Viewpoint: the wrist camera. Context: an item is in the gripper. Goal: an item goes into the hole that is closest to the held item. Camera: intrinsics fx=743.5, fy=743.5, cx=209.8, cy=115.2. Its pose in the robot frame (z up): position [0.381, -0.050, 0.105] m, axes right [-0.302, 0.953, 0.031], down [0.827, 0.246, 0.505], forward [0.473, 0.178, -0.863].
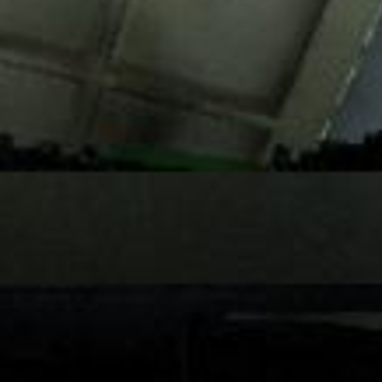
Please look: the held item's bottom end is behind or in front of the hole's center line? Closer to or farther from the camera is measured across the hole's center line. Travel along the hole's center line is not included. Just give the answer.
In front

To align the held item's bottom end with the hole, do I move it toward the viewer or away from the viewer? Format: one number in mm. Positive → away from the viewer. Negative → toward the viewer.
+1.1

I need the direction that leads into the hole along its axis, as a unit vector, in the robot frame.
[0.00, 0.00, -1.00]

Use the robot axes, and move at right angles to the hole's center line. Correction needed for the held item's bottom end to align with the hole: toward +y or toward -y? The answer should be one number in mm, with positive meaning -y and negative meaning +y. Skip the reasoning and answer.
+3.1

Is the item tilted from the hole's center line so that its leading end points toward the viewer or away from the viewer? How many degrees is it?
Away, 0.6°

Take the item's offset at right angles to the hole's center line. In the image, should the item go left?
Yes

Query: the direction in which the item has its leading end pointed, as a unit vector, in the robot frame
[0.01, 0.01, -1.00]

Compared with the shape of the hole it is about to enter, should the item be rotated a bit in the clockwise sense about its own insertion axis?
Yes

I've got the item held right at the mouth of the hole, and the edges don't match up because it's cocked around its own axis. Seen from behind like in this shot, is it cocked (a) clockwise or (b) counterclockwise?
b

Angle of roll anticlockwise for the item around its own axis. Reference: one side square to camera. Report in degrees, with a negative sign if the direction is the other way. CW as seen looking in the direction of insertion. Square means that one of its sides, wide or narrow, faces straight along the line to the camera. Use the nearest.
-10.2
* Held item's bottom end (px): x=187, y=226
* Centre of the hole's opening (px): x=164, y=181
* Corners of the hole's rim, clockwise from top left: x=101, y=87, x=273, y=132, x=219, y=261, x=62, y=227
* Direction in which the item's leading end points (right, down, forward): [-0.03, -0.50, 0.87]
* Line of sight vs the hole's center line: 35.4°
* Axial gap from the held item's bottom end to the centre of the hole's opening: 13.1 mm
